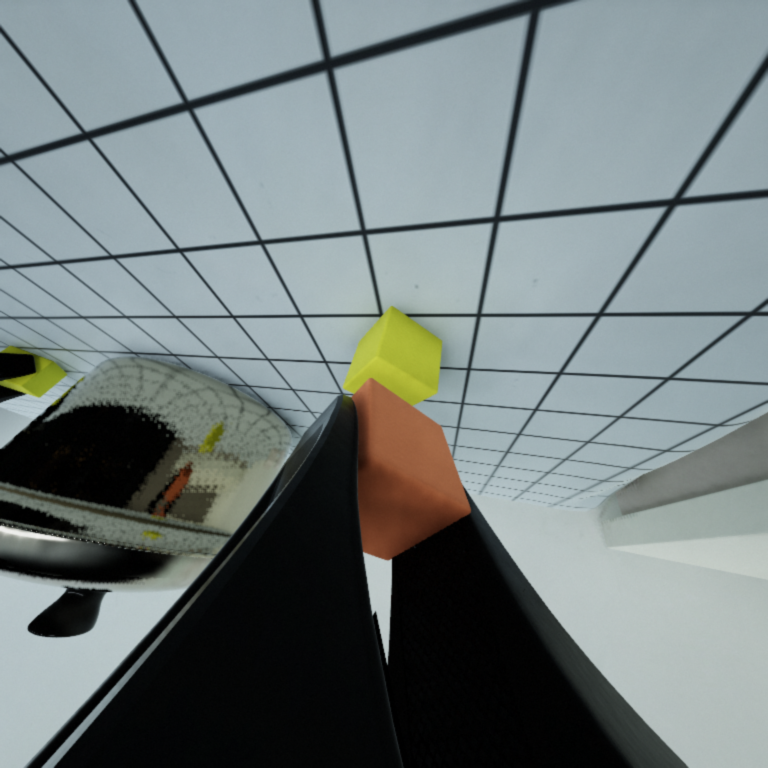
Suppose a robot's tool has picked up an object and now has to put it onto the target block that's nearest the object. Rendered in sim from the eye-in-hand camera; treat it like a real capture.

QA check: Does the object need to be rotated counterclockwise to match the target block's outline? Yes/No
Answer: Yes
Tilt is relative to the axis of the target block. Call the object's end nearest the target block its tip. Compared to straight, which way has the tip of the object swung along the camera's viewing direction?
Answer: Away from the camera
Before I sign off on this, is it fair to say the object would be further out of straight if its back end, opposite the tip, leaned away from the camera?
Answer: No
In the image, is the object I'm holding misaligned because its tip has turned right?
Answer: No
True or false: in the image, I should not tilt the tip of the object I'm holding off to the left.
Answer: True
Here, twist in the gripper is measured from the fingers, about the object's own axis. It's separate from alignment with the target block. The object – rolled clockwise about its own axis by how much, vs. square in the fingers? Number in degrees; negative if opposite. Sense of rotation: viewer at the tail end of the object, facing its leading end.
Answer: 0
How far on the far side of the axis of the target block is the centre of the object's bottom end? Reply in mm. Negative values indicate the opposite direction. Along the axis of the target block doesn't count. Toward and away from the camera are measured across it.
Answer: -13
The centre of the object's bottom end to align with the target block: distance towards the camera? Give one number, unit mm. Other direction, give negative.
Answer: -13
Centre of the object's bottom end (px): (378, 430)
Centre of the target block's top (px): (387, 391)
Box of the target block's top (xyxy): [341, 356, 439, 415]
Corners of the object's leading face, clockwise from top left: (370, 375), (442, 425), (383, 472), (313, 435)
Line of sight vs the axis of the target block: 58°
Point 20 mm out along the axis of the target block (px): (378, 429)
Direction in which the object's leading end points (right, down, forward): [-0.04, -0.53, 0.85]
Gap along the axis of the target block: 26 mm
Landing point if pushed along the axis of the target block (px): (391, 375)
